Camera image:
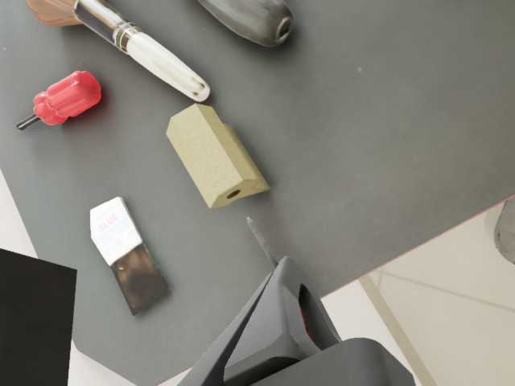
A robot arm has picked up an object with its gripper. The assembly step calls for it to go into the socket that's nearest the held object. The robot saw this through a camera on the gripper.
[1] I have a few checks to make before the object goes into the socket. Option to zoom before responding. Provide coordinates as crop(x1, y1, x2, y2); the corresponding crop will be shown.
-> crop(160, 170, 300, 310)
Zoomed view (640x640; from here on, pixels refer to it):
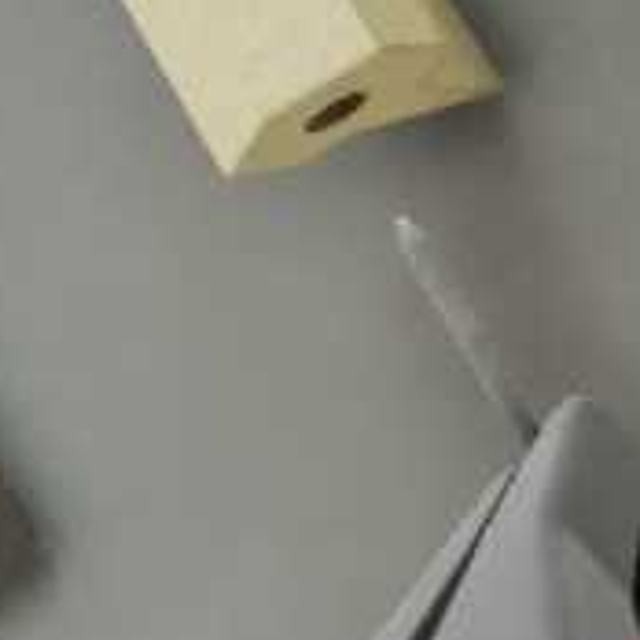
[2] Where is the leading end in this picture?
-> (398, 217)
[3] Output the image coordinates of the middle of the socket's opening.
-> (336, 112)
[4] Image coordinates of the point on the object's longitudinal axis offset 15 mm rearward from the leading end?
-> (478, 350)
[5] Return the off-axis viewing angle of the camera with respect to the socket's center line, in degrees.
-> 75.5°
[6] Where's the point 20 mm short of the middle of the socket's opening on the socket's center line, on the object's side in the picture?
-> (436, 276)
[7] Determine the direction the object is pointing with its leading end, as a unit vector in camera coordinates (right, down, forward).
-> [-0.51, -0.83, 0.23]
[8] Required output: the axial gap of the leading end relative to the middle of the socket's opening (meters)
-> 0.0145 m
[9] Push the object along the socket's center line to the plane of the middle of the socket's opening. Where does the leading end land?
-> (323, 94)
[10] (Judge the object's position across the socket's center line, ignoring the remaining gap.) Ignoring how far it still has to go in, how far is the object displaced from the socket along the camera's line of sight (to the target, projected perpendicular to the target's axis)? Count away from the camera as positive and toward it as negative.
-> -8.9 mm
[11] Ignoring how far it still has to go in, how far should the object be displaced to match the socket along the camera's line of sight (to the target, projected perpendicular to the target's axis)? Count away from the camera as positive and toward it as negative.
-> +8.9 mm
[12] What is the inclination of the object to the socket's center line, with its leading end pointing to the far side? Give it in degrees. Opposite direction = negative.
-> 0.3
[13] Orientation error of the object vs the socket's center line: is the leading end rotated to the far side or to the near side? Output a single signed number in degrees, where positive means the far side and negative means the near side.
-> 0.3
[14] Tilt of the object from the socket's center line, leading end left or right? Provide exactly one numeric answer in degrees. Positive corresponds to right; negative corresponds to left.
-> 0.1
